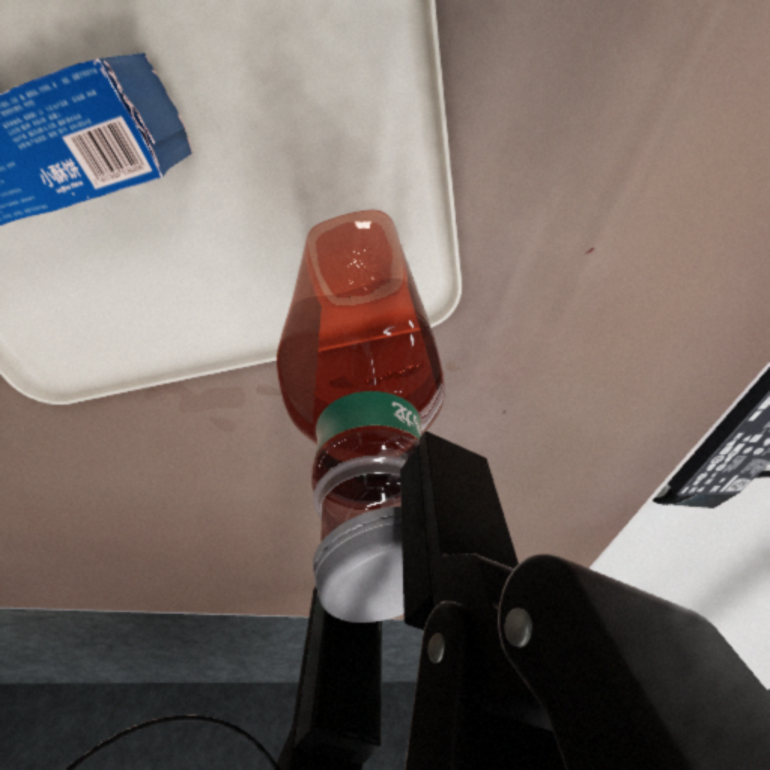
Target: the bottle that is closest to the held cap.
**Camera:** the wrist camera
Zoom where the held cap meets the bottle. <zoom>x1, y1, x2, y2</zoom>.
<zoom>230, 410, 460, 640</zoom>
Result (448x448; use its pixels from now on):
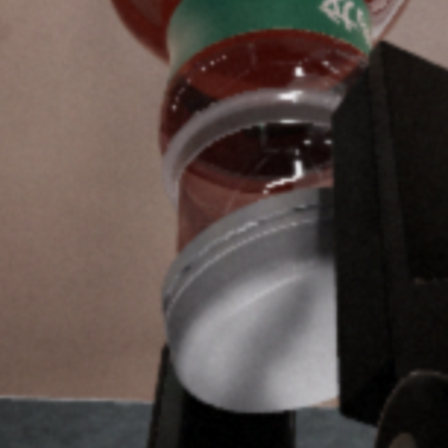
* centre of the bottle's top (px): [286, 245]
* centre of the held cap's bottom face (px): [291, 272]
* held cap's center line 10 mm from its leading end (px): [308, 333]
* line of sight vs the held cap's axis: 58.8 deg
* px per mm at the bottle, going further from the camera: 3.7
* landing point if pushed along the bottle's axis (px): [288, 232]
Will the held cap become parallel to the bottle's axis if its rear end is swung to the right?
no
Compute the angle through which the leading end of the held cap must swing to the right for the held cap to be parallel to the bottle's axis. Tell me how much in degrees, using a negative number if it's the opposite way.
+10.0
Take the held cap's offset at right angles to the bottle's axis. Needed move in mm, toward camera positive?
-3.3 mm
